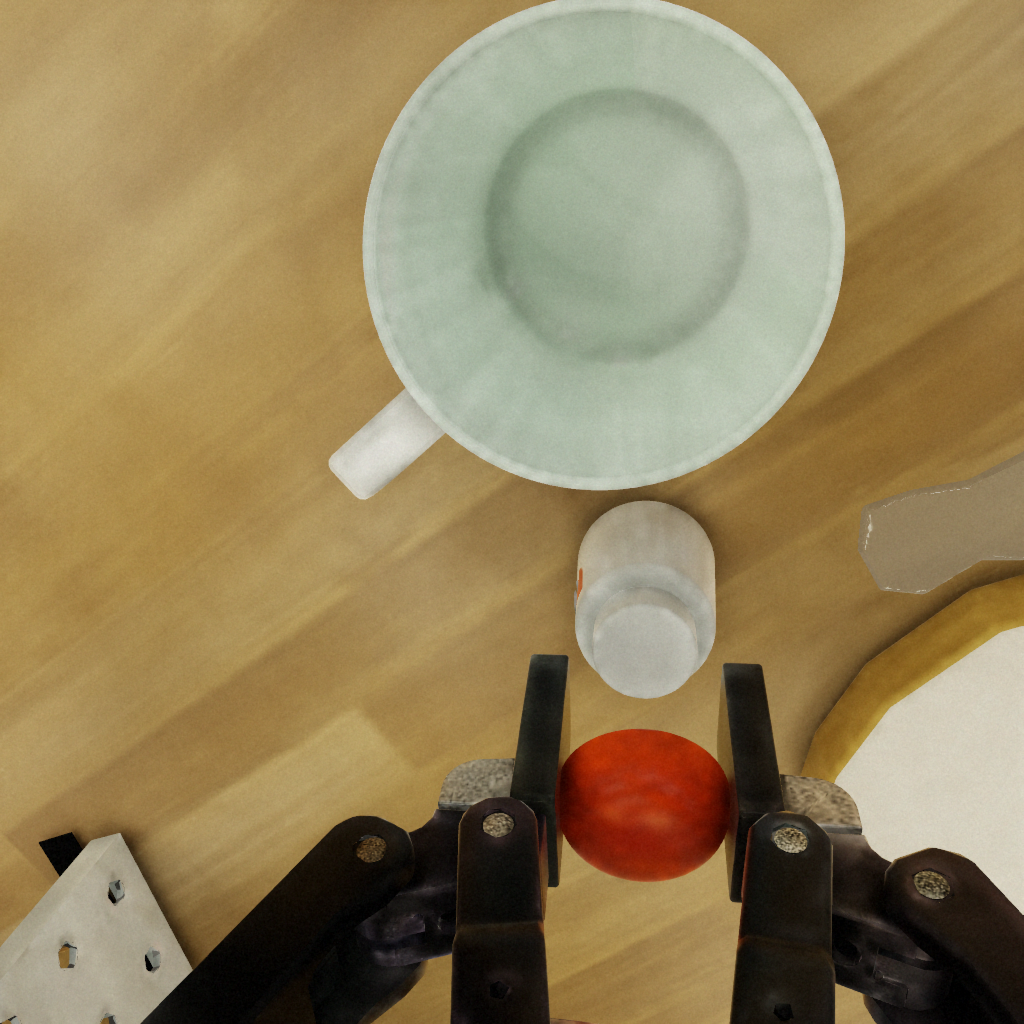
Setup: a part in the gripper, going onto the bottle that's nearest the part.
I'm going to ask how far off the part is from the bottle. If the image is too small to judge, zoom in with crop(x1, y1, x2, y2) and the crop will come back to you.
crop(430, 540, 900, 1010)
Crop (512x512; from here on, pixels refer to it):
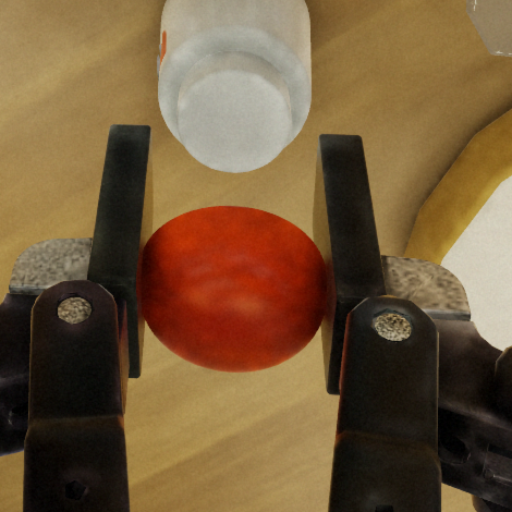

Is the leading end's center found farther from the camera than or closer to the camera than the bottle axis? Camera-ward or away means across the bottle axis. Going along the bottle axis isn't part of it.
farther

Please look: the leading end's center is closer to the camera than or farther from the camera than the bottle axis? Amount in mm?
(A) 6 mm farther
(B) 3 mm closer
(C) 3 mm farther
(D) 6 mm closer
A

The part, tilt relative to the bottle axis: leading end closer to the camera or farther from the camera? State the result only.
closer

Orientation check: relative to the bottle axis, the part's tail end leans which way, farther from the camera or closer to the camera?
farther

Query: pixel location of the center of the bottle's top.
[233, 123]

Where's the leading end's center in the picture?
[231, 272]

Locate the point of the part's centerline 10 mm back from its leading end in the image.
[231, 322]

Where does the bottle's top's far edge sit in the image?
[232, 175]

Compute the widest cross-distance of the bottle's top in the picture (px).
116 px

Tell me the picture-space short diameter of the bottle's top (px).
102 px

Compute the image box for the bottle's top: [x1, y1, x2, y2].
[175, 70, 291, 174]

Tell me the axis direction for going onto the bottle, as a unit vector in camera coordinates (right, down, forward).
[0.13, -0.32, 0.94]

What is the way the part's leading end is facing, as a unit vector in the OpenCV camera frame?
[0.11, -0.52, 0.85]

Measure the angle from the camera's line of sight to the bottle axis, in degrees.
27 degrees

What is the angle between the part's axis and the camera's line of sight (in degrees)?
47 degrees

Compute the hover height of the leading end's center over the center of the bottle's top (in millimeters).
39 mm

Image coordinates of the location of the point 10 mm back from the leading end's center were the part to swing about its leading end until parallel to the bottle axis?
[230, 311]

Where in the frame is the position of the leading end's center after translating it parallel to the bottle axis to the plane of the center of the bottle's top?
[233, 153]
